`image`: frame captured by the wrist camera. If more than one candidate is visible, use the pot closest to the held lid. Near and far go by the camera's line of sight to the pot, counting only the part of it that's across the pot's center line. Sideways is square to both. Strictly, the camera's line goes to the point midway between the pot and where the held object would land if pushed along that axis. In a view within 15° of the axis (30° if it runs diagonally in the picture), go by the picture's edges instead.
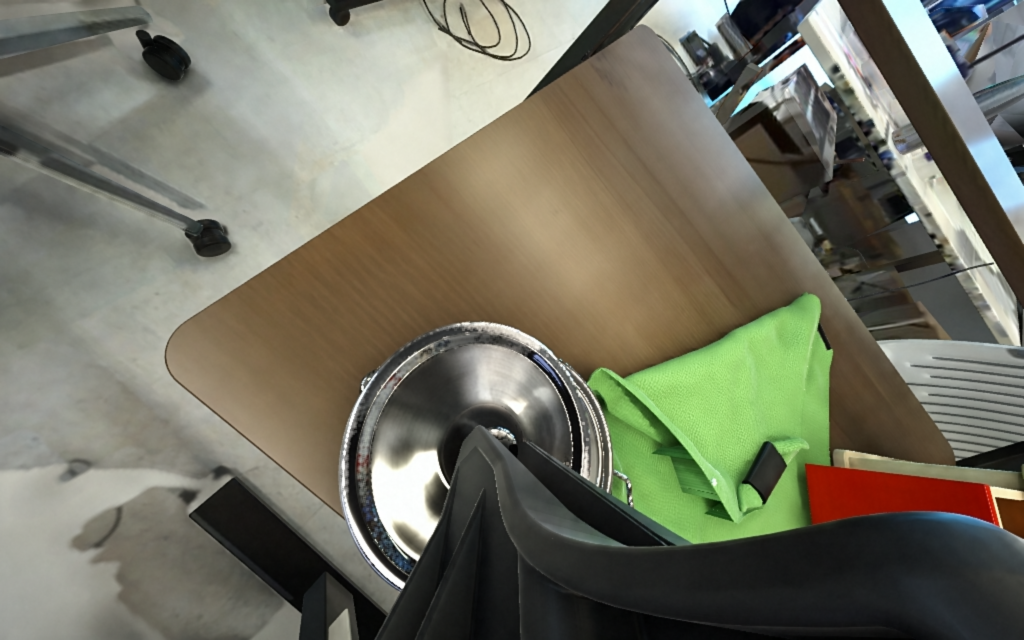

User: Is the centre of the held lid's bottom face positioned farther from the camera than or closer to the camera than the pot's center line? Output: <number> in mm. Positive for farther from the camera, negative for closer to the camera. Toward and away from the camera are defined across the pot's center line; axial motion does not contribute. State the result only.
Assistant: -23.7
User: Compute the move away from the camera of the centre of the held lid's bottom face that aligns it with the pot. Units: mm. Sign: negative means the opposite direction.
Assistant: 23.7
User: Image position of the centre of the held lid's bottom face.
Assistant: (483, 449)
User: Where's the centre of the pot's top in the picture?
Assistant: (523, 462)
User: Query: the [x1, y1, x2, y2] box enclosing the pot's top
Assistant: [403, 346, 613, 600]
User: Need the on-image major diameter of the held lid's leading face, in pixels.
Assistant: 285 px
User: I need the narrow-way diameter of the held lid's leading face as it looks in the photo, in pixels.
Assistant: 244 px
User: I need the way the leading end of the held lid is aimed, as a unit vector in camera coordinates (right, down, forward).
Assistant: [-0.44, 0.21, 0.87]
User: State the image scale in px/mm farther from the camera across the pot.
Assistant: 2.1
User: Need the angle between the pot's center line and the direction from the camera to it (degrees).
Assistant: 29 degrees
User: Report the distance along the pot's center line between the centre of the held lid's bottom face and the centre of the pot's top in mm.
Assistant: 10.2 mm
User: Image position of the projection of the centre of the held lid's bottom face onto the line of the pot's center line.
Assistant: (535, 465)
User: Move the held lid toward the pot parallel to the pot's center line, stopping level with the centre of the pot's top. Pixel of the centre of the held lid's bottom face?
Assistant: (473, 446)
